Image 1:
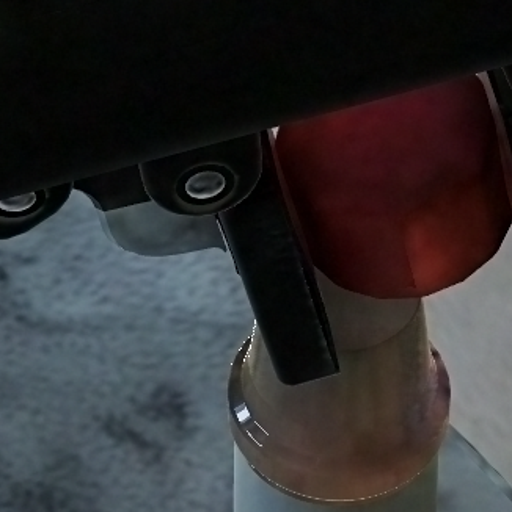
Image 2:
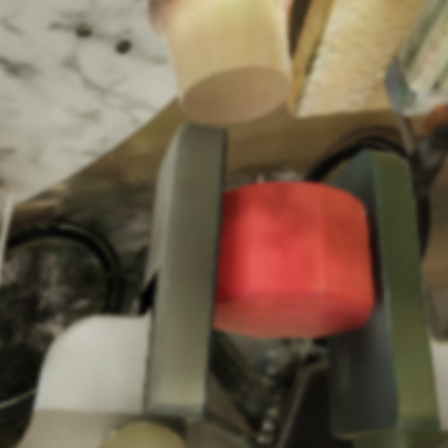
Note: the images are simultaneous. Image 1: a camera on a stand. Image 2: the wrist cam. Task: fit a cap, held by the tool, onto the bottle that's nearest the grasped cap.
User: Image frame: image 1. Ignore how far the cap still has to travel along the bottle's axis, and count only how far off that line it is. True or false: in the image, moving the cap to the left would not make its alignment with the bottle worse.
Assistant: True
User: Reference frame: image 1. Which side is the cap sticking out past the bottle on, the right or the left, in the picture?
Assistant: right
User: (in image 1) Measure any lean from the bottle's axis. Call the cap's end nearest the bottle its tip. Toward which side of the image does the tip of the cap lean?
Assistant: Right
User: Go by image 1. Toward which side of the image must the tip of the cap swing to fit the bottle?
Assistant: Left
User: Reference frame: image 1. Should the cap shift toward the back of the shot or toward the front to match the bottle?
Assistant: Toward the back
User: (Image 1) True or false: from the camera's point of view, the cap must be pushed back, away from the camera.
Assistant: True
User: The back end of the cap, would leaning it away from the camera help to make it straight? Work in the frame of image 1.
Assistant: Yes
